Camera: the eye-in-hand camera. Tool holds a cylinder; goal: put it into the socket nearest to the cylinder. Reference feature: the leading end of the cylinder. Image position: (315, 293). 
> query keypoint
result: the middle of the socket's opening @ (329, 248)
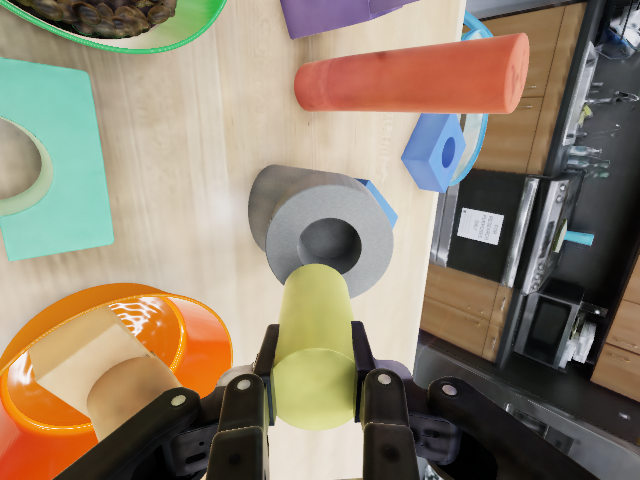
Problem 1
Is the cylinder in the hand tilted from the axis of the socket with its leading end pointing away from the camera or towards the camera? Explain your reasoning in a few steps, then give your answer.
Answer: If it were straight, the cylinder would be seen about 32° from end-on
It's seen about 29° from end-on
Its back end leans 32 - 29 = 3° towards the camera, so its leading end points away from the camera
Answer: away
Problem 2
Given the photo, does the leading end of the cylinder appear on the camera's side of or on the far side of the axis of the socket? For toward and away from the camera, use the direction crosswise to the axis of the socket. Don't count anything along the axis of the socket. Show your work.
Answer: Leading end at (315, 293), socket at (329, 248)
Gap along the axis ≈ 15.9 mm
Pushed straight in, it lands at (315, 279)
Its miss has a component of 30.2 px away from the camera
Scale that way ≈ 1.42 px/mm
Offset = 30.2 / 1.42 = 21.3 mm
Answer: far side
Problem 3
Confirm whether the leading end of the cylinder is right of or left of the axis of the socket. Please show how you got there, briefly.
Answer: Leading end at (315, 293), socket at (329, 248)
Gap along the axis ≈ 15.9 mm
Pushed straight in, it lands at (315, 279)
Its miss has a component of 15.5 px left
Scale that way ≈ 1.59 px/mm
Offset = 15.5 / 1.59 = 9.7 mm
Answer: left
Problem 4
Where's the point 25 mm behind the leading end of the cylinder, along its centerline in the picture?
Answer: (315, 316)
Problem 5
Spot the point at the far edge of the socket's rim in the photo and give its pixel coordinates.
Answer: (330, 277)
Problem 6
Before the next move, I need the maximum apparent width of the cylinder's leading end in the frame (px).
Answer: 64 px
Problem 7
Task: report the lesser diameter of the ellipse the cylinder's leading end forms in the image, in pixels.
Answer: 57 px
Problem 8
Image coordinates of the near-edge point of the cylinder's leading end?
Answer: (313, 263)
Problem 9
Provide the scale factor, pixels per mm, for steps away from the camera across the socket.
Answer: 1.5
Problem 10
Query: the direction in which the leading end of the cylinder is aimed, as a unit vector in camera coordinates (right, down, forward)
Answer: [-0.01, -0.34, 0.94]
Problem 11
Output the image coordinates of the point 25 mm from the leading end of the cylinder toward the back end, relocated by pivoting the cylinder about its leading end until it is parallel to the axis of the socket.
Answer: (316, 318)
